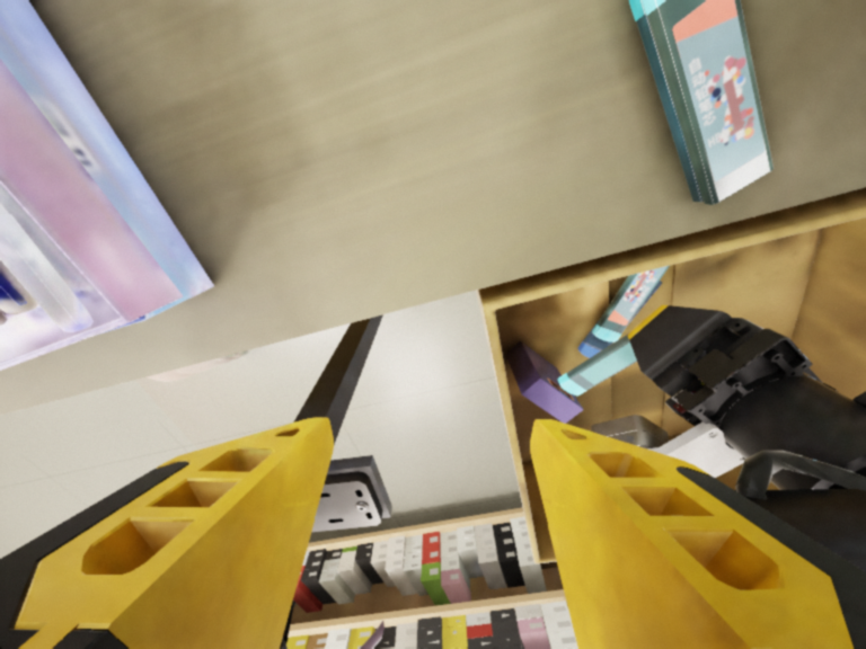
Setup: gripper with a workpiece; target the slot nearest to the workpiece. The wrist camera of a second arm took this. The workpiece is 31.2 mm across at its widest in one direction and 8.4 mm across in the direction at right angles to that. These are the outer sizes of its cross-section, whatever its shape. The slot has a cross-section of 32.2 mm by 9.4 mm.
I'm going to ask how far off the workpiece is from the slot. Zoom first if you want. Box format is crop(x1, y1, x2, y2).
crop(520, 310, 650, 440)
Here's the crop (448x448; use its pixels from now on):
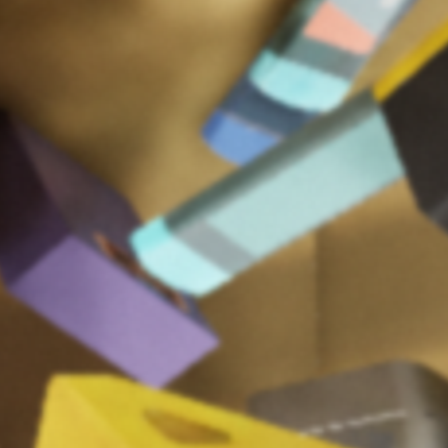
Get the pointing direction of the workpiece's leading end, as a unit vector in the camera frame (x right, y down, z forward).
[-0.60, 0.61, 0.51]
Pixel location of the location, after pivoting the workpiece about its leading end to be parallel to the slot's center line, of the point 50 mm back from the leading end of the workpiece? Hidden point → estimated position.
(289, 163)
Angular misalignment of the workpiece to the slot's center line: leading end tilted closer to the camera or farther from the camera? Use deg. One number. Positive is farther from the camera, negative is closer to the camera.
+8
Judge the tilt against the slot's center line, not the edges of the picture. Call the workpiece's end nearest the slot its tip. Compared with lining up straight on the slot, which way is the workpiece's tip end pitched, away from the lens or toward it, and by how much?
Away from the lens, 8°
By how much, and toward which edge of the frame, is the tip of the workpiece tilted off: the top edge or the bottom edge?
7° toward the top edge
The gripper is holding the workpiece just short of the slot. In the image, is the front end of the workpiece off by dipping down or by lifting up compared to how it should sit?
up
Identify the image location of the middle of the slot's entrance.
(142, 272)
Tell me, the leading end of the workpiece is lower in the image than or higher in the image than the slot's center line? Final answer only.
Lower
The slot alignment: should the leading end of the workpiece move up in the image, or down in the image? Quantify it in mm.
Up, 2.0 mm
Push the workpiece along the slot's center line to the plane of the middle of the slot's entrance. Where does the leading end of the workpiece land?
(146, 278)
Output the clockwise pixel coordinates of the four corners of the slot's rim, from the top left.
(101, 237), (170, 288), (183, 307), (112, 256)
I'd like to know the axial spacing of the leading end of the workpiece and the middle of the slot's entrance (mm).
3.7 mm
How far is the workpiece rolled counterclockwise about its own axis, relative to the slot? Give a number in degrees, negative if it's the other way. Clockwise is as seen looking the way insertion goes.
+4
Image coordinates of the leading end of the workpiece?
(155, 271)
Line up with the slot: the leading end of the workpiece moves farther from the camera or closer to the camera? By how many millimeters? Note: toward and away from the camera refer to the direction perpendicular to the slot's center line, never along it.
Hard to tell from this view: somewhere between 5.0 mm closer and 18.0 mm farther. I'd look again from closer, or from another side.
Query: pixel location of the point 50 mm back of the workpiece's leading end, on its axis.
(303, 182)
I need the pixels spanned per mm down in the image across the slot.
3.5
